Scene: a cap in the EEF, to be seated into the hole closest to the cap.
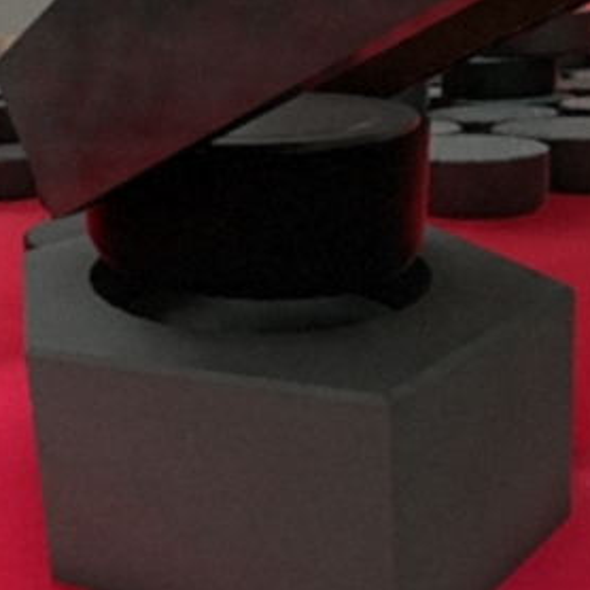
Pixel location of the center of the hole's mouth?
[248, 264]

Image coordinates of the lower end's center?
[244, 237]

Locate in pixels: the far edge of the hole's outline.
[245, 220]

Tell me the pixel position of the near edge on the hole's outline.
[252, 334]

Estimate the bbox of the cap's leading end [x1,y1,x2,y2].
[89, 195, 419, 303]

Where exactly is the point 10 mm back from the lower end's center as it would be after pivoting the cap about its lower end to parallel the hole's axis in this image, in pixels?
[238, 148]

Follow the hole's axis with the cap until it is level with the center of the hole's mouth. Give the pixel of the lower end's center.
[245, 265]

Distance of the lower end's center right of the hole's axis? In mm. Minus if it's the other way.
-0.3

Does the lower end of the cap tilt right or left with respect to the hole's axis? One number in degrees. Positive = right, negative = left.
-3

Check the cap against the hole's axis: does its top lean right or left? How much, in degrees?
Right, 3°

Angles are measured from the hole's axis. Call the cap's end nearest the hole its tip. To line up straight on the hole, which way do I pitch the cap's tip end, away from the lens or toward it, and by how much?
Toward the lens, 2°

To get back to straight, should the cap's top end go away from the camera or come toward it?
Away

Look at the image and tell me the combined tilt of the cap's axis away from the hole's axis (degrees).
4°
